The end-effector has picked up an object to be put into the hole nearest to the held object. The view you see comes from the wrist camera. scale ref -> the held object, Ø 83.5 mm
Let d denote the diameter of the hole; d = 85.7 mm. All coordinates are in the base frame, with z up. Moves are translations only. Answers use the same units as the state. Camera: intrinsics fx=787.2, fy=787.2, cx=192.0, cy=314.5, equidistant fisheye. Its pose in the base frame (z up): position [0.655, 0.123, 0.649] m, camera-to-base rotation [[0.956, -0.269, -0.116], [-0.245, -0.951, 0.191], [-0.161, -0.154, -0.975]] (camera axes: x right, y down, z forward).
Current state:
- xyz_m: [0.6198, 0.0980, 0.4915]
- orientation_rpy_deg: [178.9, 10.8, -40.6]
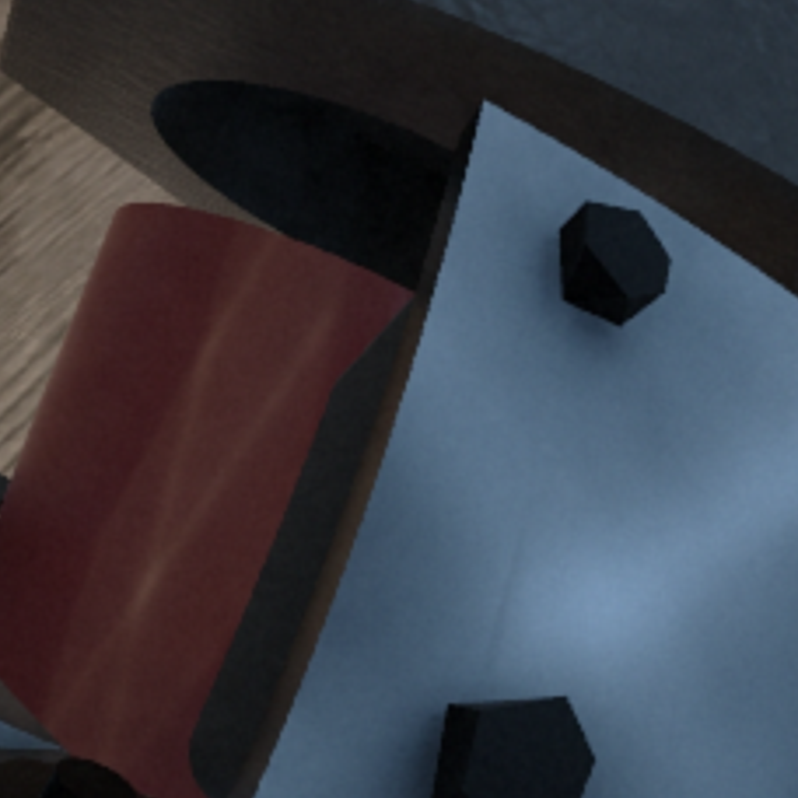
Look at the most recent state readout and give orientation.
[178.9, 10.8, -40.6]
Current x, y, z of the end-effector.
[0.6198, 0.0980, 0.4915]
